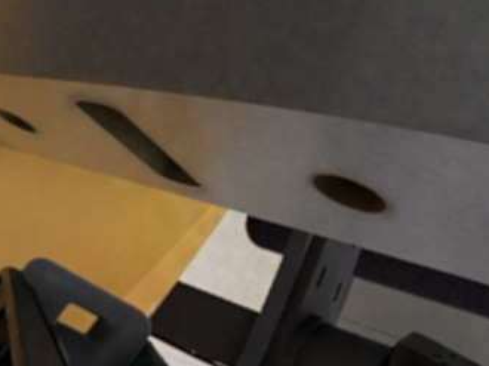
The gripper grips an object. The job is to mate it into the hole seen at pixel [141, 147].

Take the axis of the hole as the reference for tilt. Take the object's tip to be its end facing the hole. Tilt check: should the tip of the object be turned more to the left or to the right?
left

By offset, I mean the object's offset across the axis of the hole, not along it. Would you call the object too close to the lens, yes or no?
Yes

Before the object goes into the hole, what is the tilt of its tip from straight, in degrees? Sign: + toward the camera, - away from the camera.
+14°

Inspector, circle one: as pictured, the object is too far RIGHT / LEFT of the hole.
Right

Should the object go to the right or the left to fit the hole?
It should go to the left.
